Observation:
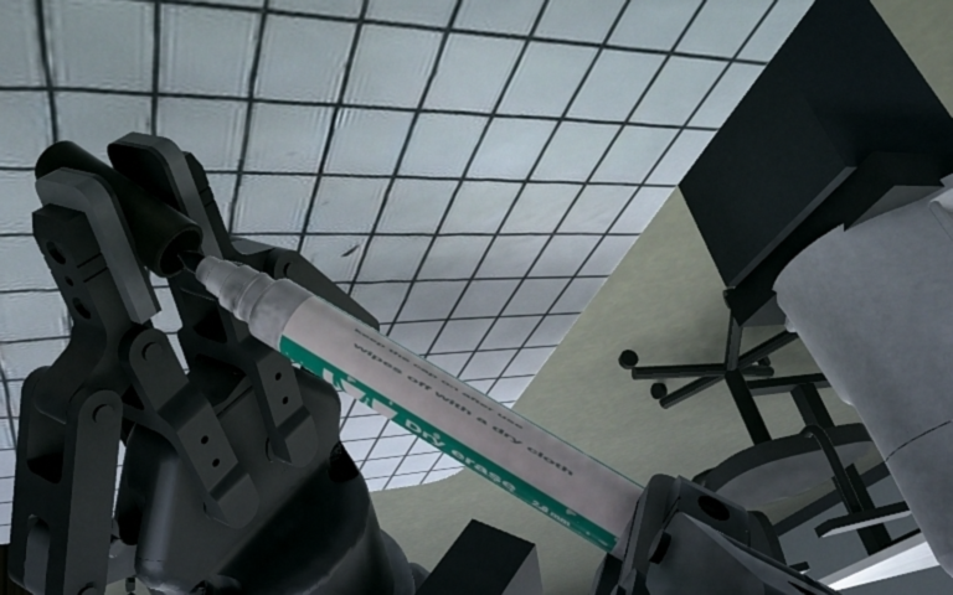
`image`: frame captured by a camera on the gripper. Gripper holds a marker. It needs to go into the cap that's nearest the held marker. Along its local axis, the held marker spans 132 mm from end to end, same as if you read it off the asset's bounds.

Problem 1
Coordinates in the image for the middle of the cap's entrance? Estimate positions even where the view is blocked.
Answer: (180, 252)

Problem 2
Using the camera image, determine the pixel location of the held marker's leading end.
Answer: (179, 252)

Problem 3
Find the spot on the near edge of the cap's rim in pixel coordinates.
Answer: (169, 243)

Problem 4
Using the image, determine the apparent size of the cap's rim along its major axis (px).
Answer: 53 px

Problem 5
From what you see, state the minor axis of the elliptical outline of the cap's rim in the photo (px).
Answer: 27 px

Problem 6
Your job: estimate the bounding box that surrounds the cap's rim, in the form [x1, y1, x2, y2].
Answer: [160, 229, 199, 273]

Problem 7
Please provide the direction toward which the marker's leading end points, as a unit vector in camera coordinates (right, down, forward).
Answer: [-0.85, -0.48, 0.22]

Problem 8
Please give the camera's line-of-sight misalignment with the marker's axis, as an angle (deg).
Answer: 59°

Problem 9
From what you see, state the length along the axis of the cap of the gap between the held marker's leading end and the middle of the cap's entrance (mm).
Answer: 1 mm

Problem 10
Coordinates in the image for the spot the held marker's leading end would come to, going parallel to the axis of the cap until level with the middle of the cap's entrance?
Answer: (177, 250)

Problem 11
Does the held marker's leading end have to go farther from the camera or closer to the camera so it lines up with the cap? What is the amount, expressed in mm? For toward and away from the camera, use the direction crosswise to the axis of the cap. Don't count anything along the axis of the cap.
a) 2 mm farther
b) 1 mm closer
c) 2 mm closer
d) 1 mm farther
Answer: a

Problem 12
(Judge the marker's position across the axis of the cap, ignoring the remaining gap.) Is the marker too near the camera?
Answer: Yes

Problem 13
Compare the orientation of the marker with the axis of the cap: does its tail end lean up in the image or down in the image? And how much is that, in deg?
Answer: up, 4°

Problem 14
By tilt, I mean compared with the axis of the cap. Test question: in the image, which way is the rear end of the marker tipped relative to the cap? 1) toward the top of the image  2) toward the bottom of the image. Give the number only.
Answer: 1
